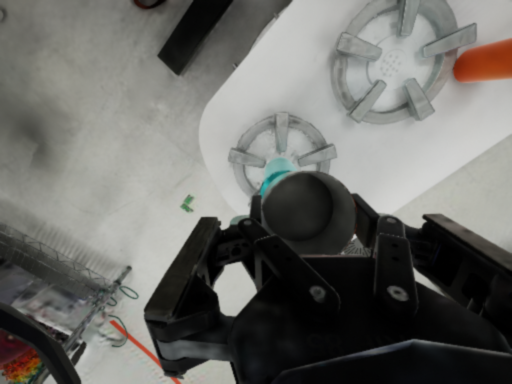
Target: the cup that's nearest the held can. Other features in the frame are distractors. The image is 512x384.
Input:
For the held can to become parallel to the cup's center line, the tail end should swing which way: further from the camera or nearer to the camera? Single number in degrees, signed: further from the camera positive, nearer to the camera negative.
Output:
18

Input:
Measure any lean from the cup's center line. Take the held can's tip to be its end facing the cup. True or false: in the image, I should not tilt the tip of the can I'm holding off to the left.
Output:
True

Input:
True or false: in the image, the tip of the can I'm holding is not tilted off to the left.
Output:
False

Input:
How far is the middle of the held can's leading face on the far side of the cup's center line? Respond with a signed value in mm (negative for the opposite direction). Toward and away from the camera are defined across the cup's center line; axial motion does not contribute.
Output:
8.7

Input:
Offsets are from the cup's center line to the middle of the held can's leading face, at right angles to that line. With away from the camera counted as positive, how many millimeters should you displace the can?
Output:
-8.7 mm

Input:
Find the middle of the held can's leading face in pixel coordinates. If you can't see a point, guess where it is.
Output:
(296, 206)

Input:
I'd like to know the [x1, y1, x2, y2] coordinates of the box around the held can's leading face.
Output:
[261, 171, 331, 239]

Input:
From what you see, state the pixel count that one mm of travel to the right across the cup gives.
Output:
1.0

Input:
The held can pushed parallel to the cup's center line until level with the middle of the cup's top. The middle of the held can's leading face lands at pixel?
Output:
(294, 200)
